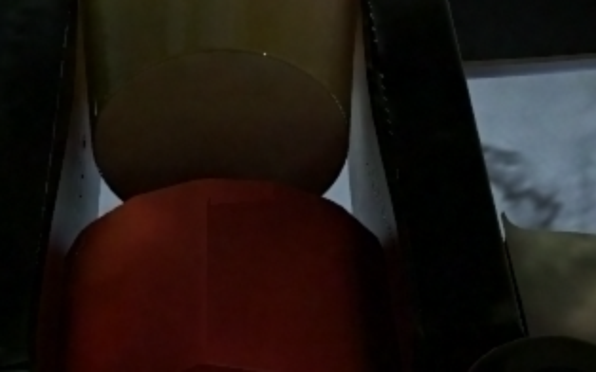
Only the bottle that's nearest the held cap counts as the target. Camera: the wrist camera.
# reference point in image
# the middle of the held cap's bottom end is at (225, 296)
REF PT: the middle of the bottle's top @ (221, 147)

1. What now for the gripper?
Shift the held cap 7.5 mm towards the camera. Then guide it straight on.

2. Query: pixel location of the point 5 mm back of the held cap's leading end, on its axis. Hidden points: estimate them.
(226, 356)

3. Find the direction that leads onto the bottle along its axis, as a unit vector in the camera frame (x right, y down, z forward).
[-0.05, -0.62, 0.78]

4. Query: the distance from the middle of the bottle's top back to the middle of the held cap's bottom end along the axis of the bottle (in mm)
7.2

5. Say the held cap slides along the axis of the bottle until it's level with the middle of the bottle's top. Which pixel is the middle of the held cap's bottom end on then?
(224, 220)

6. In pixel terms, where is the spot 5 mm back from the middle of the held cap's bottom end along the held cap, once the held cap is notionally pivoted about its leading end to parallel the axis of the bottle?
(226, 355)
